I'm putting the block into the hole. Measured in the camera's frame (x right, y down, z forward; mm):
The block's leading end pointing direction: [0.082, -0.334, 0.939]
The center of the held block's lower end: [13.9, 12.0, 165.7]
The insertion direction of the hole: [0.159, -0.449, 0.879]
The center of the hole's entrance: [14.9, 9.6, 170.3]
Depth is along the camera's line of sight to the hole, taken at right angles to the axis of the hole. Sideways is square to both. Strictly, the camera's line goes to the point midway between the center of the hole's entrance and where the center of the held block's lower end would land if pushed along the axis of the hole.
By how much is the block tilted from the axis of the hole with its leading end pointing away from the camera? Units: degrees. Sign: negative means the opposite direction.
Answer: 8
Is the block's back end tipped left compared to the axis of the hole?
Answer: no
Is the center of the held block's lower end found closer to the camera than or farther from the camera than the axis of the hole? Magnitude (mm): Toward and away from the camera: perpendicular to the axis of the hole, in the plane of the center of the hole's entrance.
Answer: 0 mm
